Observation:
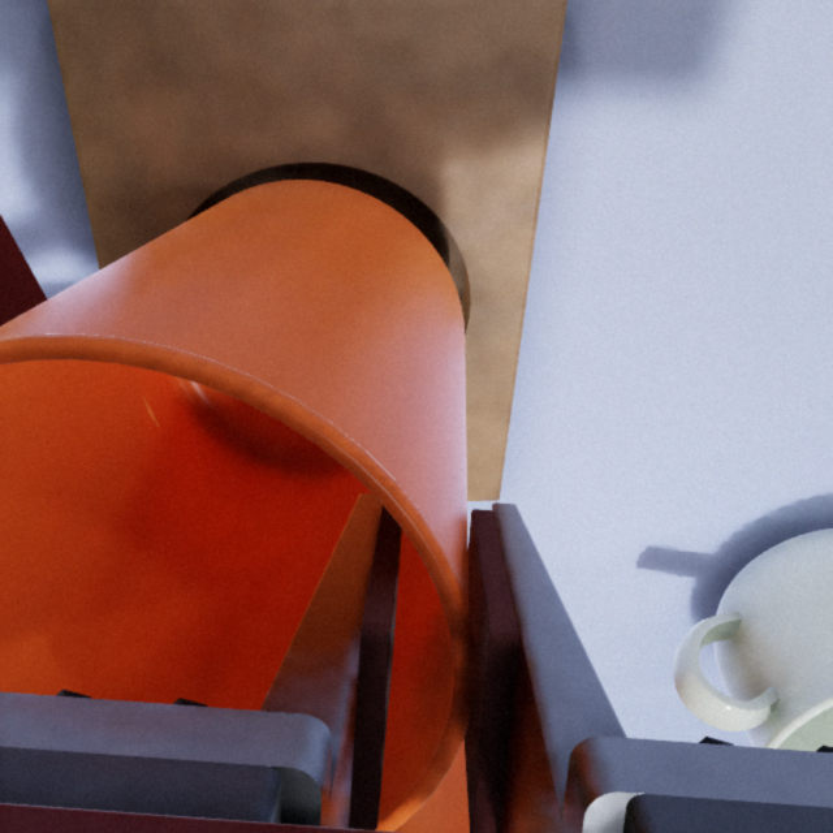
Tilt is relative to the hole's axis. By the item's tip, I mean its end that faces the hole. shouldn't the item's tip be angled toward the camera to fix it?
yes

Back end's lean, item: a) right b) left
b

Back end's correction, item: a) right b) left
a

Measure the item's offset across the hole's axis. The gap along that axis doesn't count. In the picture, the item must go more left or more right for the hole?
More right

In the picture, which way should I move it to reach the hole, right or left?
right

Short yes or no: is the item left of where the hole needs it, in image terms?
Yes
